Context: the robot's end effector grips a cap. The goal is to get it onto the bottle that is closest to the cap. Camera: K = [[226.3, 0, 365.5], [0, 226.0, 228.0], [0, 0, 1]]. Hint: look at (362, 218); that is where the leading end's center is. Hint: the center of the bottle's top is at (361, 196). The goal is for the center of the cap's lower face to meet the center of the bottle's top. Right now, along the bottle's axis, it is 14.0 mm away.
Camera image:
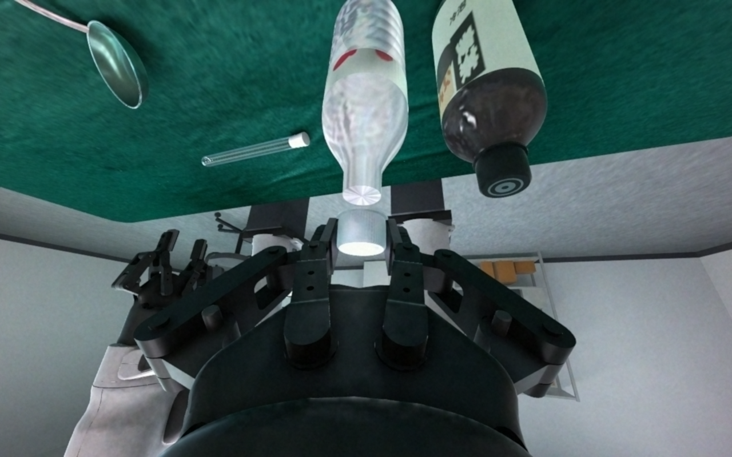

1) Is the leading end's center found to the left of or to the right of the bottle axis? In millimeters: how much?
right, 0.9 mm
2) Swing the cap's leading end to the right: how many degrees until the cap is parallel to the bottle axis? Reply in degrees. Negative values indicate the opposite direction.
0.4
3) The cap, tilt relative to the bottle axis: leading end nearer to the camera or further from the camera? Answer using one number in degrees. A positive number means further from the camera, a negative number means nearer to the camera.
0.6
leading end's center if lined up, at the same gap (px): (361, 214)
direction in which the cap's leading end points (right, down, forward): [0.02, -0.92, 0.38]
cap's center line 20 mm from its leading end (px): (361, 246)
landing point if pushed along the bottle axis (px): (362, 200)
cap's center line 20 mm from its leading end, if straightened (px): (361, 246)
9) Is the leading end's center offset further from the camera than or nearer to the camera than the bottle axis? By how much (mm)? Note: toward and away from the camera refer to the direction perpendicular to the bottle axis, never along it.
further, 5.4 mm
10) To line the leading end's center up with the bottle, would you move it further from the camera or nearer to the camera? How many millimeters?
nearer, 5.4 mm
